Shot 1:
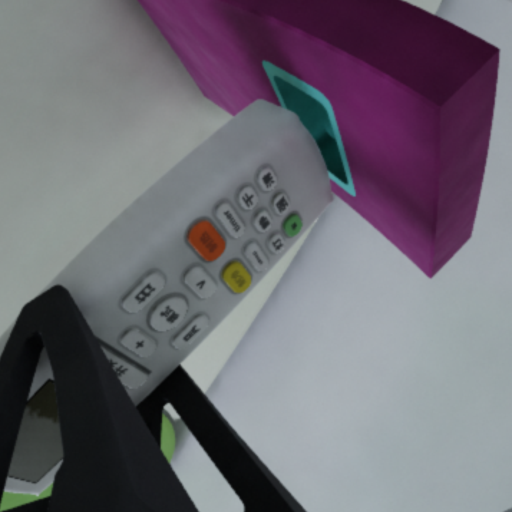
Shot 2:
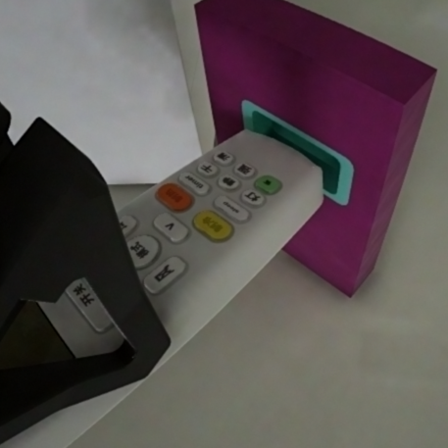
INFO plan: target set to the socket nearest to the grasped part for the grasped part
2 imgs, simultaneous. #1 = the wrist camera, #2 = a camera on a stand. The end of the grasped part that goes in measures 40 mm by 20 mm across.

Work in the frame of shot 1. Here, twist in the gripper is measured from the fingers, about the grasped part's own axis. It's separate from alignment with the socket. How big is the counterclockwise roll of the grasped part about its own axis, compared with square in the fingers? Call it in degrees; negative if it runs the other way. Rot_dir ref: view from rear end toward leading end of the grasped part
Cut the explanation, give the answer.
-1
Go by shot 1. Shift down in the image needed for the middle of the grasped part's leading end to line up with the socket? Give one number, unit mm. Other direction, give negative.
-1
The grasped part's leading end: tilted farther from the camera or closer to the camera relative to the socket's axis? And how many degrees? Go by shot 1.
farther, 5°
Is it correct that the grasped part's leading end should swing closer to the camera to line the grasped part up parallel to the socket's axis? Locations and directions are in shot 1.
yes
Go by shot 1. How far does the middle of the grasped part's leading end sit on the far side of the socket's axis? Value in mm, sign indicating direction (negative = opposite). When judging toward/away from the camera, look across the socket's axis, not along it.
1
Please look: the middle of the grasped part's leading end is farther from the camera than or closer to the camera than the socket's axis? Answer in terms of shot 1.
farther
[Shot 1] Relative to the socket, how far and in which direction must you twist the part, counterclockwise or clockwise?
Twist it 9° clockwise.
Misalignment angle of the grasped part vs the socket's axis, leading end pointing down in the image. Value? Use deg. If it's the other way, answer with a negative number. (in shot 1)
-1
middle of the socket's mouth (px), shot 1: (313, 132)
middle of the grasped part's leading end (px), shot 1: (303, 145)
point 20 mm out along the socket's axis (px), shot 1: (268, 174)
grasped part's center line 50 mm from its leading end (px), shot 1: (188, 256)
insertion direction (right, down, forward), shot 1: [0.72, -0.67, -0.18]
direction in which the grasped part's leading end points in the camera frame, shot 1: [0.71, -0.70, -0.10]
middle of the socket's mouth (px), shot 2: (294, 152)
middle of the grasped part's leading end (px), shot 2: (288, 161)
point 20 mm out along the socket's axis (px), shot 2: (259, 185)
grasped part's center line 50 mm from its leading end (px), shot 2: (186, 242)
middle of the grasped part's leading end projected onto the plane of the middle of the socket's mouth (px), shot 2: (296, 153)
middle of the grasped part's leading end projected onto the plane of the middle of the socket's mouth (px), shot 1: (314, 135)
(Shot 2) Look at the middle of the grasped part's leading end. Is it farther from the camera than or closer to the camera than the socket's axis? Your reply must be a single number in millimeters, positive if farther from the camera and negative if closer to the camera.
-1
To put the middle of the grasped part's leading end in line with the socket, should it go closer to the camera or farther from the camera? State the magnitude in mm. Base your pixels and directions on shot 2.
farther, 1 mm
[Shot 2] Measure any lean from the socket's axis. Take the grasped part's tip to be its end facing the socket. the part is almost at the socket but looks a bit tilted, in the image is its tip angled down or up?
its tip is angled down.
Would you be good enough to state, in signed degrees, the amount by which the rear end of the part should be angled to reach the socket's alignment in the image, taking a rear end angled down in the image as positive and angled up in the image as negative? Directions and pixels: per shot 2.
+5°
